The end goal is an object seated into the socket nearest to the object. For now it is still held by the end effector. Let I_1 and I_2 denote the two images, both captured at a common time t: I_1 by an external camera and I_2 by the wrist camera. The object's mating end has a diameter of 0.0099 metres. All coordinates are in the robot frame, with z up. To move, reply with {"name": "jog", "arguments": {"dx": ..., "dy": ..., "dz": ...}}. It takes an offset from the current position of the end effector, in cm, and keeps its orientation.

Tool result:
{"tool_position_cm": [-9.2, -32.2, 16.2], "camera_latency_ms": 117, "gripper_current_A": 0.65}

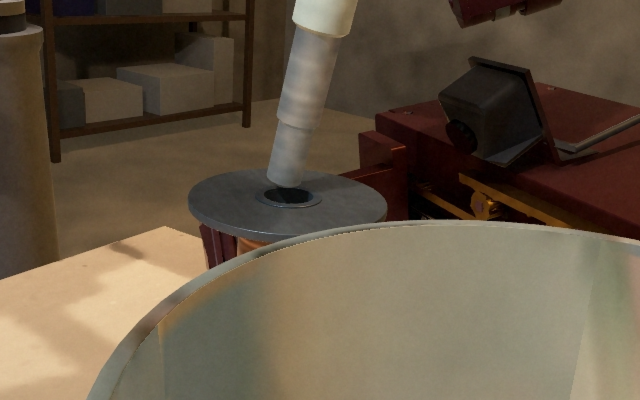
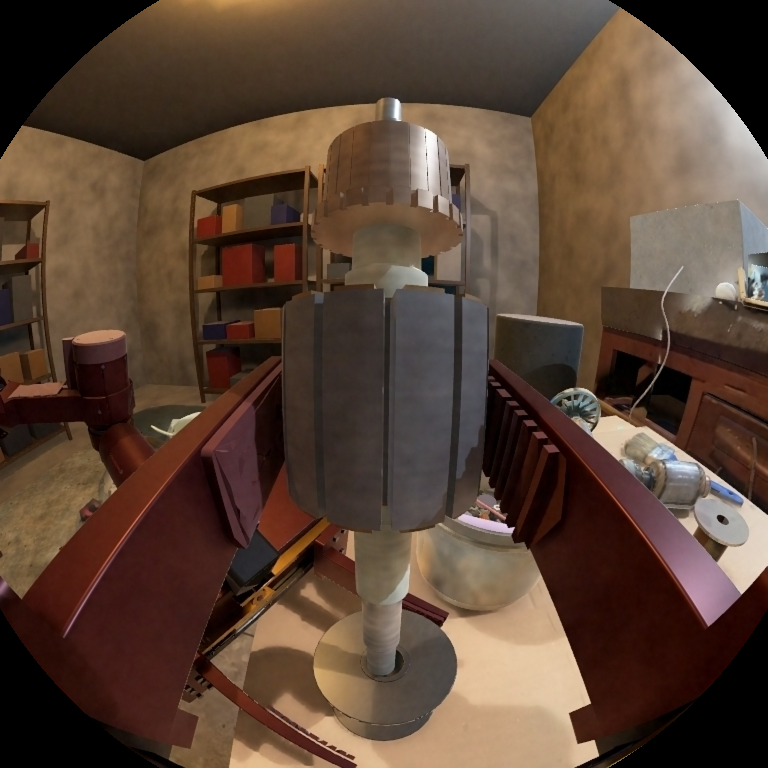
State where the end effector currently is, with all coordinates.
[-9.2, -32.2, 16.2]
